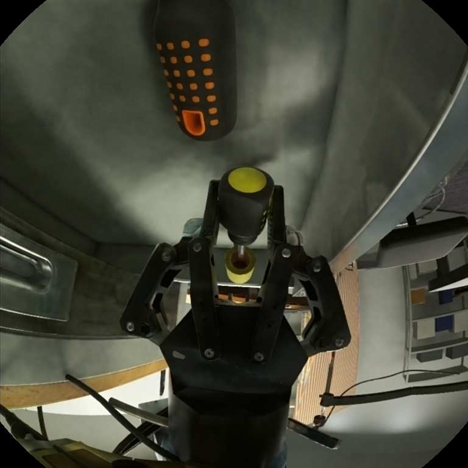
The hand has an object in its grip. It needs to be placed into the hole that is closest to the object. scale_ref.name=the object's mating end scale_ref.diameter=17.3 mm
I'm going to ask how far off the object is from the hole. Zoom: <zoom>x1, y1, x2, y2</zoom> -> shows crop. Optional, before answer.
<zoom>200, 220, 300, 320</zoom>
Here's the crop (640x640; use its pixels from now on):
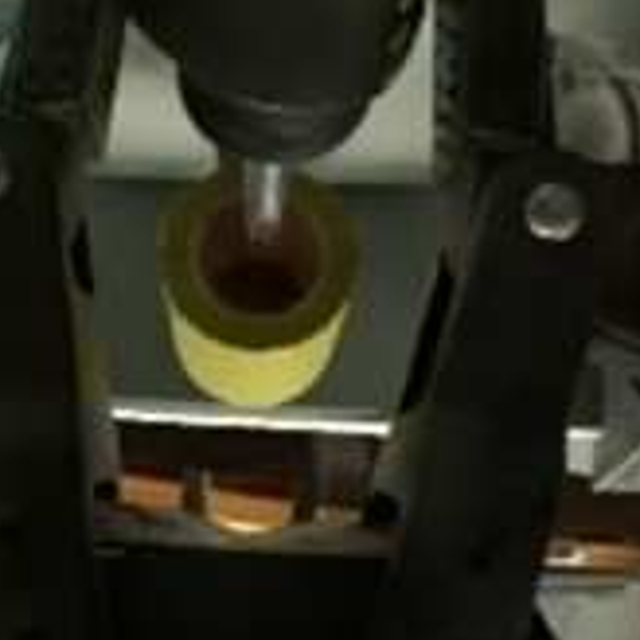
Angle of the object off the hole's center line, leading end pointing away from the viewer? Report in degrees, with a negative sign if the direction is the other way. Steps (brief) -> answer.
Leading end at [261, 234]
50 mm back along its center line: [278, 48]
If it were straight, that would be at [271, 110]
The difference has a component of 65.2 px away from the viewer
At about 7.9 px/mm, that's 65.2 / 7.9 = 8.3 mm
Its tail end leans asin(8.3 / 50) = 10° that way, so its leading end points toward the viewer
Final answer: -10
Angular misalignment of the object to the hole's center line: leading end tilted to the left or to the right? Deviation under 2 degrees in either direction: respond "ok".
ok
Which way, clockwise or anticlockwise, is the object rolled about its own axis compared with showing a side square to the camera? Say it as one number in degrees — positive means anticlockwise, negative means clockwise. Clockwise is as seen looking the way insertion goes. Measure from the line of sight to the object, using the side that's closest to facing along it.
-4
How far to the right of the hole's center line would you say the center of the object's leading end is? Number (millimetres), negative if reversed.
0.1
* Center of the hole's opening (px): [259, 254]
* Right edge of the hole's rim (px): [321, 258]
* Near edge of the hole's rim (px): [255, 314]
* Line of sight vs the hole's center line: 16 degrees
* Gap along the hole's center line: 13.2 mm
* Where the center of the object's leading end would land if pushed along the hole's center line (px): [260, 257]
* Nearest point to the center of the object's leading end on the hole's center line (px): [261, 231]
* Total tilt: 10 degrees
